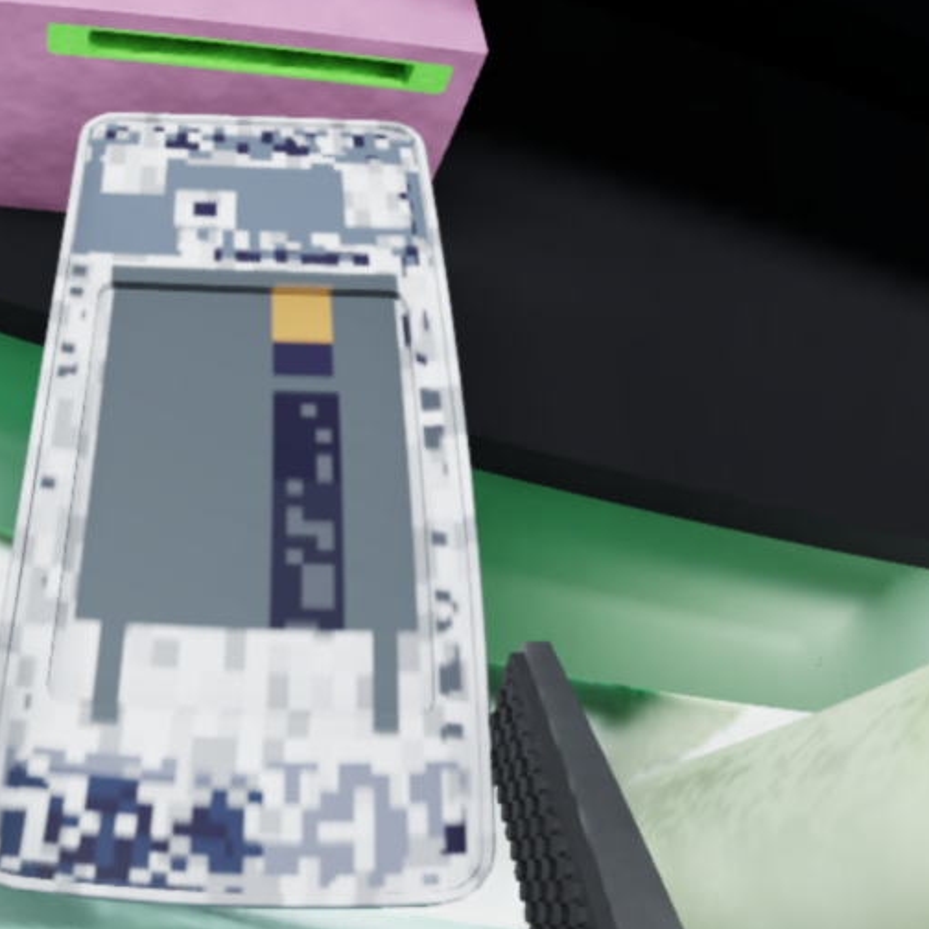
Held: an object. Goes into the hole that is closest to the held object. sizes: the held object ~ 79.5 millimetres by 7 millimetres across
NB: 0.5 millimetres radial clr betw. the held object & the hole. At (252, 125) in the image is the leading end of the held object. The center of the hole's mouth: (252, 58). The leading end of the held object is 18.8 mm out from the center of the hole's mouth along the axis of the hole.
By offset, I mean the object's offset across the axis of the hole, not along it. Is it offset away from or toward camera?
Away

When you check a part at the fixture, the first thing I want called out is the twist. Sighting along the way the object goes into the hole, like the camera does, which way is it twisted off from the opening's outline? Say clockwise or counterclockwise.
counterclockwise

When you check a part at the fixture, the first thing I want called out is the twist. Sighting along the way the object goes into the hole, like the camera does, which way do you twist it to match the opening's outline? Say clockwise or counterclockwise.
clockwise

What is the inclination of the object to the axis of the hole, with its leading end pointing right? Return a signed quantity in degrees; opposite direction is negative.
0.2

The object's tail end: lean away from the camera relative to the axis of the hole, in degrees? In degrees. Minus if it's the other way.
-4.2
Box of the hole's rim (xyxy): [88, 29, 415, 87]
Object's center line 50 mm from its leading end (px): (252, 296)
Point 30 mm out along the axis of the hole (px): (254, 150)
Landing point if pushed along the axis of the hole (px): (251, 69)
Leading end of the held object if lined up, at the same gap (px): (253, 114)
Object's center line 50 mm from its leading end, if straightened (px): (253, 306)
